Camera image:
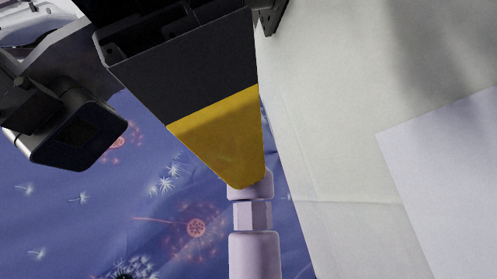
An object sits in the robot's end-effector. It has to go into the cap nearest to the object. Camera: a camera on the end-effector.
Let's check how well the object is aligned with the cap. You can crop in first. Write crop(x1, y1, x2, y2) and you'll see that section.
crop(180, 149, 310, 279)
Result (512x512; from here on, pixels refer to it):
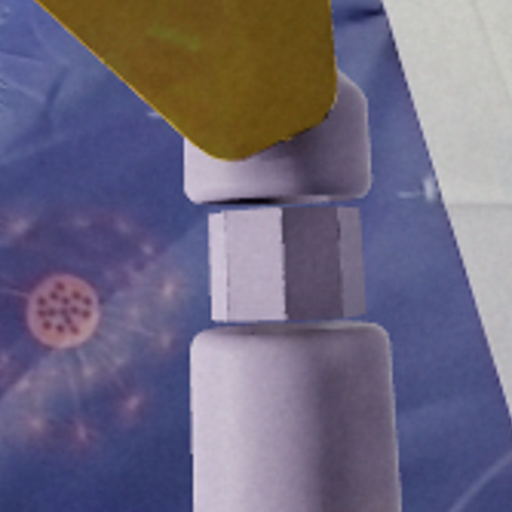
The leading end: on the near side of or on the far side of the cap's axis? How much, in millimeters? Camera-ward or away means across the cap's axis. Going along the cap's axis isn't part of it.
Can't tell exactly from this view: probably between 21.0 mm to the near side and 8.0 mm to the far side. I'd look again from closer, or from another side.
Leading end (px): (284, 211)
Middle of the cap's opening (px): (279, 200)
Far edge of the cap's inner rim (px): (279, 203)
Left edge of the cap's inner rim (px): (198, 203)
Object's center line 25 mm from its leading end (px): (294, 453)
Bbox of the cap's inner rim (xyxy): [199, 194, 358, 205]
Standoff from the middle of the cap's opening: 1.4 mm
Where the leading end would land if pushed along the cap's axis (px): (283, 198)
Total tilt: 1°
